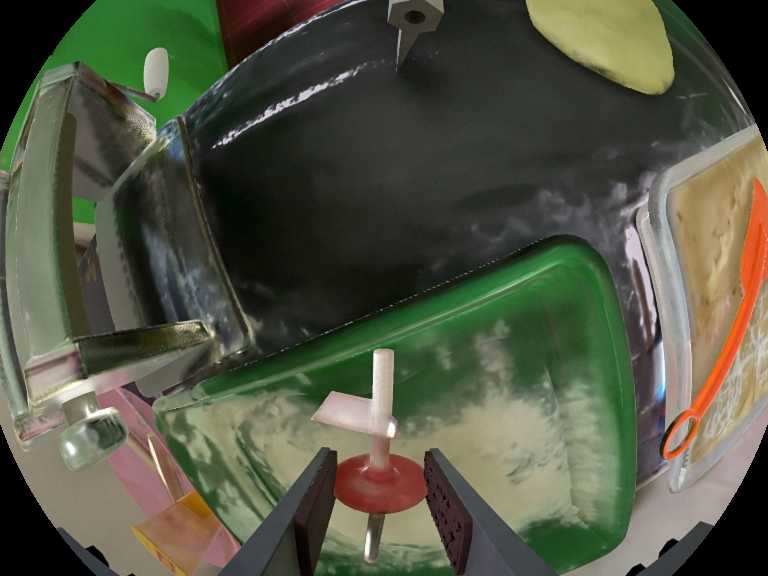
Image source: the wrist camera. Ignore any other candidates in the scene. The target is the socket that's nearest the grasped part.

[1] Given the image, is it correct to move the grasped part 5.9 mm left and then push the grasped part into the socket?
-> No. That move goes the wrong way. Shift the grasped part 5.9 mm right. Then slide it straight in.
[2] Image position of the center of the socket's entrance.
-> (415, 17)
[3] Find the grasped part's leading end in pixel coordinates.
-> (383, 351)
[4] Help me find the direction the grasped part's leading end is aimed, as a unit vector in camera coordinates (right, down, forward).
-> [0.05, -1.00, -0.09]
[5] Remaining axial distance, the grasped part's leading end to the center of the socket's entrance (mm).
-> 127.0 mm
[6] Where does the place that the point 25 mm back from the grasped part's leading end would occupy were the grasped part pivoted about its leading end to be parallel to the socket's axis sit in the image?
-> (380, 417)
